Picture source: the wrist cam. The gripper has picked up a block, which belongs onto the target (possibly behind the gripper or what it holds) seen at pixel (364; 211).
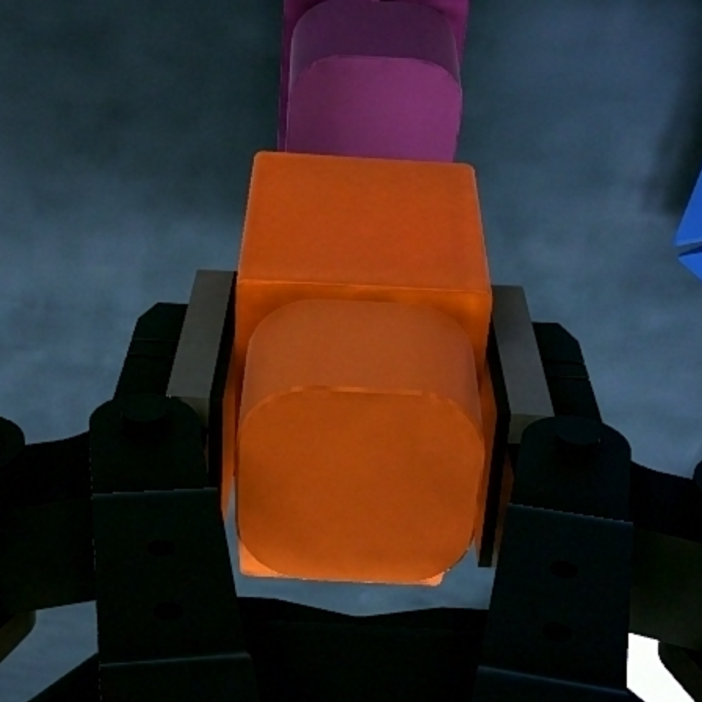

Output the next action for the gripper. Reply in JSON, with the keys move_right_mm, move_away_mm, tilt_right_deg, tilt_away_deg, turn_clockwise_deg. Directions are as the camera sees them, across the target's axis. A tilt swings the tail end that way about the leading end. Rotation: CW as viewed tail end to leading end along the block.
{"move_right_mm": 2.6, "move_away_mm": 1.8, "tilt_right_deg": 1, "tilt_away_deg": 9, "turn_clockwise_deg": 1}
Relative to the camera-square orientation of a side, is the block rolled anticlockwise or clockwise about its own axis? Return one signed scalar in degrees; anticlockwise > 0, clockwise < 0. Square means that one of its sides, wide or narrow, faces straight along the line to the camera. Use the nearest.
-3
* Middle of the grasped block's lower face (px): (352, 346)
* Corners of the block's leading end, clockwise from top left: (254, 150), (475, 160), (435, 513), (247, 505)
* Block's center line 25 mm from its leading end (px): (351, 442)
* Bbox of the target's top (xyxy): [273, 50, 471, 347]
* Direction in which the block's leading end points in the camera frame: [0.02, -0.55, 0.83]
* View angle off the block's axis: 32 degrees
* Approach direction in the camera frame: [0.00, -0.68, 0.74]
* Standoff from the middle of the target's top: 37.1 mm
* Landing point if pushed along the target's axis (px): (349, 204)
